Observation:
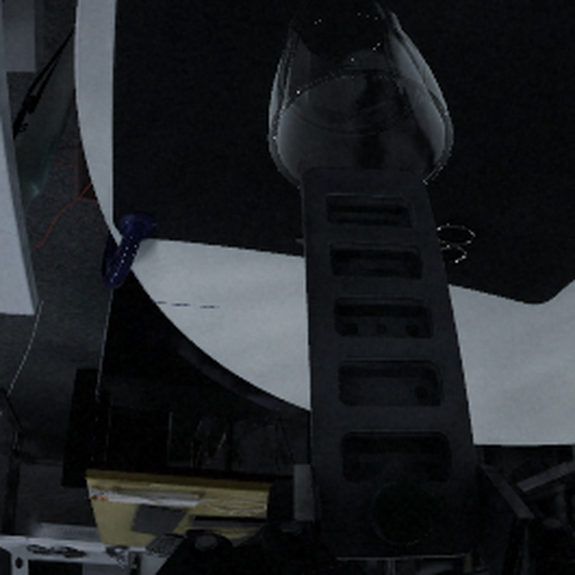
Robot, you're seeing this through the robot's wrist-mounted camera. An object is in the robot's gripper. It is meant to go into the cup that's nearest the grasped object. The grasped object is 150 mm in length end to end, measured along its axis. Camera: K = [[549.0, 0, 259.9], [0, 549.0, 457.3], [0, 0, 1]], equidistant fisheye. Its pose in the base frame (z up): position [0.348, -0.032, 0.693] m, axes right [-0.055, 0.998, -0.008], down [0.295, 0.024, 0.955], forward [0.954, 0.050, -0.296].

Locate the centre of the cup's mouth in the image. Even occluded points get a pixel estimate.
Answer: [361, 144]

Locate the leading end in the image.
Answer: [362, 171]

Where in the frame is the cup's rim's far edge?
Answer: [369, 200]

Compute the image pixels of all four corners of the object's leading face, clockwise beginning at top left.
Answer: [308, 165], [415, 171], [413, 179], [308, 173]

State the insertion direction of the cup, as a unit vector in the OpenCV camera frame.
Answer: [0.01, -0.96, 0.30]

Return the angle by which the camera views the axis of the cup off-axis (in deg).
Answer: 41

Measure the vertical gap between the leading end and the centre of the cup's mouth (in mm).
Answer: 17.1

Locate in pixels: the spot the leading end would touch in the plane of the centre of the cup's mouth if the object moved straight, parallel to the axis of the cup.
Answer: [358, 145]

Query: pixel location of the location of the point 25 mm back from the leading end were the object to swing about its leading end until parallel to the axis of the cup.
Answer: [368, 215]

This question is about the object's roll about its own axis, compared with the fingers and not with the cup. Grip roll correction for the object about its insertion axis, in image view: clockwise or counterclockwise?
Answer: counterclockwise

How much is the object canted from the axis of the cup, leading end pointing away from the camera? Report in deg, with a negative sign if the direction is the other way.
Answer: +1

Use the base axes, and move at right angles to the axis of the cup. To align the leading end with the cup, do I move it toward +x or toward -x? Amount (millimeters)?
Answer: 0.7 mm -x

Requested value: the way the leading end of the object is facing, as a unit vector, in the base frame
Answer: [0.02, 0.00, -1.00]

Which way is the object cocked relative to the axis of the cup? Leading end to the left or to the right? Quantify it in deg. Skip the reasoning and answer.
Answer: 0°

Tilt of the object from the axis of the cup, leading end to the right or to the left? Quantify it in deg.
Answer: 0°

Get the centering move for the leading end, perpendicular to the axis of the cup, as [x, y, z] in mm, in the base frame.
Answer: [-0.7, 1.3, 0.0]

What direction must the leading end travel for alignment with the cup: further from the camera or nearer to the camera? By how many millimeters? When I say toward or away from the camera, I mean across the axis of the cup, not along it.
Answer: 0.3 mm nearer

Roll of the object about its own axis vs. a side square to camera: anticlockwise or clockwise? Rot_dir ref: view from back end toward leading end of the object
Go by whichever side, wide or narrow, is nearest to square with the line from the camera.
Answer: clockwise

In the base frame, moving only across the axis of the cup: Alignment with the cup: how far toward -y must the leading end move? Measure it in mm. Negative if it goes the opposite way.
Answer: -1.3

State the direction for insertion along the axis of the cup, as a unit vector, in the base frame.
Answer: [0.00, 0.00, -1.00]
